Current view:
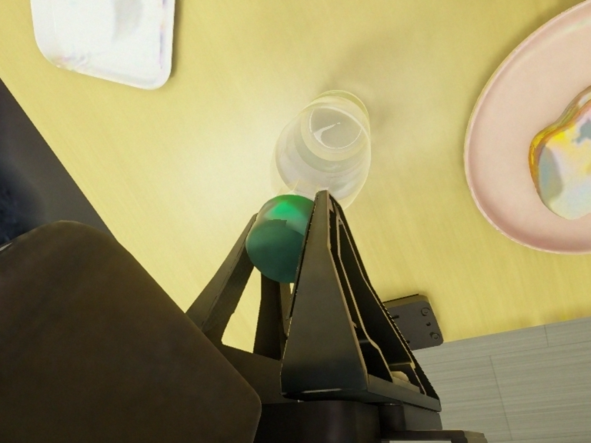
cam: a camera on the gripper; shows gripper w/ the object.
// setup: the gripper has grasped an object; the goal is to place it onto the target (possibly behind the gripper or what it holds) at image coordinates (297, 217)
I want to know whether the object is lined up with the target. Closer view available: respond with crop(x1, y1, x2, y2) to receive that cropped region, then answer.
crop(200, 150, 340, 290)
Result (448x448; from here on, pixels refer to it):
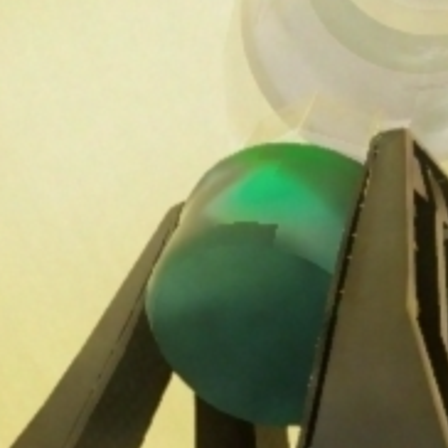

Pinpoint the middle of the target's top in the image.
(312, 216)

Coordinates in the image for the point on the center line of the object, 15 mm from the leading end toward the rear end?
(272, 321)

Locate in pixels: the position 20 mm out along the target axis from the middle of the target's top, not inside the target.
(282, 290)

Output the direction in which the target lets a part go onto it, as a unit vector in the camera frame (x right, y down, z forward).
[0.18, -0.44, 0.88]

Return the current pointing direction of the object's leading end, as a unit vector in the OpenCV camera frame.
[0.22, -0.55, 0.80]

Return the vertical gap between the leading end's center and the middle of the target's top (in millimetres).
5.2 mm

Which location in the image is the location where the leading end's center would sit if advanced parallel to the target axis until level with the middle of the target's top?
(308, 232)

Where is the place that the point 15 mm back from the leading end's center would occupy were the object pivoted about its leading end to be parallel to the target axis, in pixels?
(277, 307)

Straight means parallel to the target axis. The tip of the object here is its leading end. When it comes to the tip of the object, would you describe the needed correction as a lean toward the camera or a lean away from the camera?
Away

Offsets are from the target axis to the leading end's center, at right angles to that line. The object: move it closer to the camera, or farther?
Closer

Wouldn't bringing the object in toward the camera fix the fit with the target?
Yes
